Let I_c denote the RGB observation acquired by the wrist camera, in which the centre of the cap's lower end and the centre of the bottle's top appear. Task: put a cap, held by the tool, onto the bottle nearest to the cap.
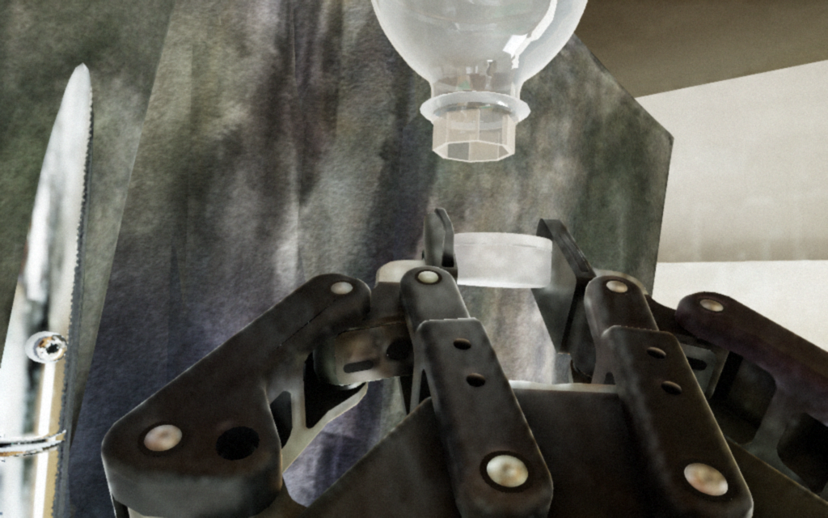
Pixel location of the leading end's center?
(498, 239)
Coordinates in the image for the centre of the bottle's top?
(473, 152)
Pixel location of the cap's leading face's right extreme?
(552, 242)
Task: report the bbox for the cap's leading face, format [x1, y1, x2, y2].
[445, 232, 552, 246]
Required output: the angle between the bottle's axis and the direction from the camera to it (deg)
74
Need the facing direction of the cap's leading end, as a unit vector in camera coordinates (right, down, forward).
[0.06, -0.99, 0.09]
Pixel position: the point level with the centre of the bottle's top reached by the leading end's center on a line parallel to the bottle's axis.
(500, 146)
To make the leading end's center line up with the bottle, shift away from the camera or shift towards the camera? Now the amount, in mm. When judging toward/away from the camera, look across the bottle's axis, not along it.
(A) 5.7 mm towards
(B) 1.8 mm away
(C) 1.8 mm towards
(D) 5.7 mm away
D
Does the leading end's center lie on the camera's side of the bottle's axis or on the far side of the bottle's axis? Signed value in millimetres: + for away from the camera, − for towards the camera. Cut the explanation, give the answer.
-5.7
